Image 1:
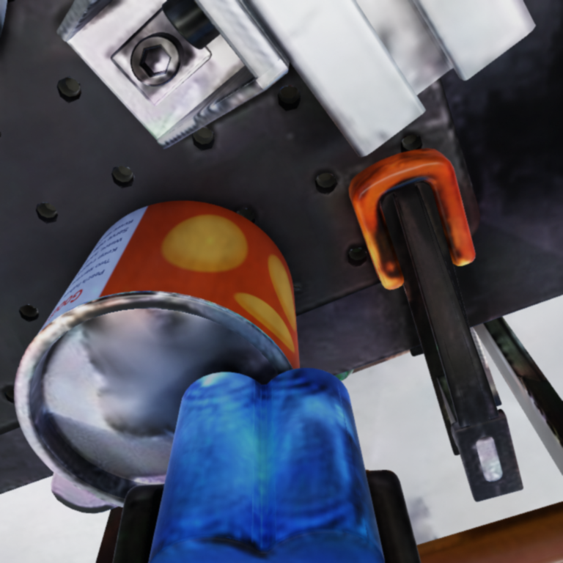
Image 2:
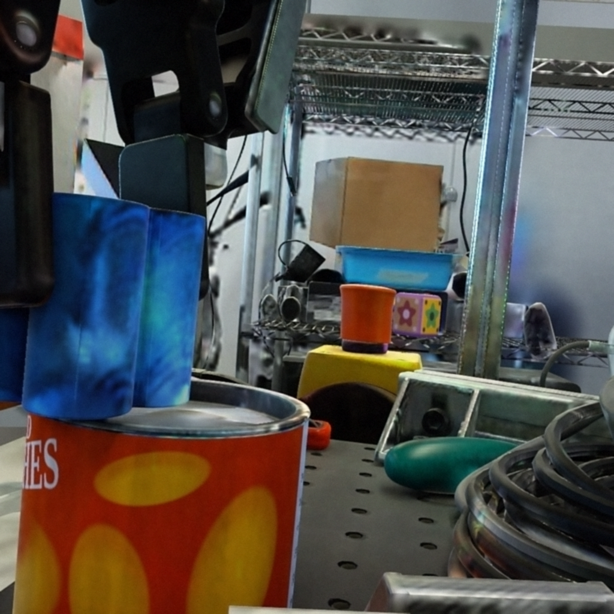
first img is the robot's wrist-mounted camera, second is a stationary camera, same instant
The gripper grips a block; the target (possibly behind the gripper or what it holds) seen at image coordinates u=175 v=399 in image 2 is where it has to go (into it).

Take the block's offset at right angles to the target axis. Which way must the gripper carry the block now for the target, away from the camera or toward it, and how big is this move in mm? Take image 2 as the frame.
Away from the camera, 13.8 mm.

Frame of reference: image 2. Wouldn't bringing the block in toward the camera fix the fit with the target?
No

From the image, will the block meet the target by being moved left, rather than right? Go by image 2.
No

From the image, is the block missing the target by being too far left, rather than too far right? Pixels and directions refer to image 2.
Yes

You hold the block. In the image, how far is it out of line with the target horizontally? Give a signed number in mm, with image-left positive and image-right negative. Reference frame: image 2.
+19.9 mm
